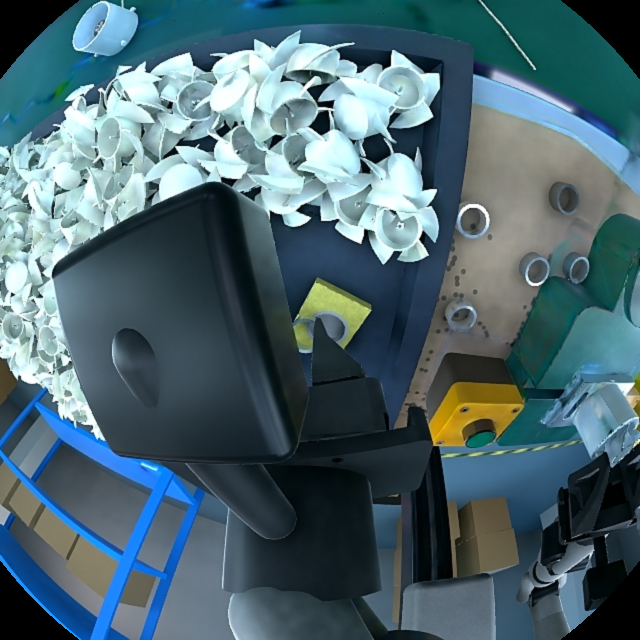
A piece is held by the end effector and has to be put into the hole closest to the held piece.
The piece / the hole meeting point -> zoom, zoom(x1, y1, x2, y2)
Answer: zoom(230, 250, 360, 380)
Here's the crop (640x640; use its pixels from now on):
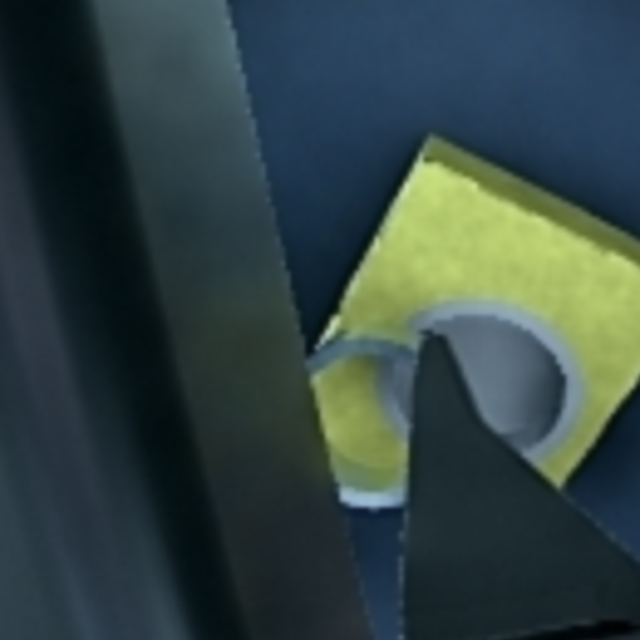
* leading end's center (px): [381, 403]
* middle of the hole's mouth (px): [479, 389]
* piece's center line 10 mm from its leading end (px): [370, 421]
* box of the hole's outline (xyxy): [393, 315, 565, 459]
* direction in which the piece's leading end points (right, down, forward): [0.11, -0.20, 0.97]
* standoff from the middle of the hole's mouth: 8.5 mm
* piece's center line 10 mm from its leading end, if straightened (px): [368, 444]
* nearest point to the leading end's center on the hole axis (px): [472, 422]
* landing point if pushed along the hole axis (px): [391, 370]
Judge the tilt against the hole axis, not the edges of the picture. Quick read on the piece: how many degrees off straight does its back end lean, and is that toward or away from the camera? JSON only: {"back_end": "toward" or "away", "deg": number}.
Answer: {"back_end": "toward", "deg": 20}
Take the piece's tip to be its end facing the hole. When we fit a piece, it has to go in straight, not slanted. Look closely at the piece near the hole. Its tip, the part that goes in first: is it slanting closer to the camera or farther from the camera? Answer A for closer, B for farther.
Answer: B
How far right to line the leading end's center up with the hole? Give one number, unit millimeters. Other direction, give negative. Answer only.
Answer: +13.0
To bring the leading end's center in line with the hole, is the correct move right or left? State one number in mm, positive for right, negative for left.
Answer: +13.0
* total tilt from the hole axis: 20 deg
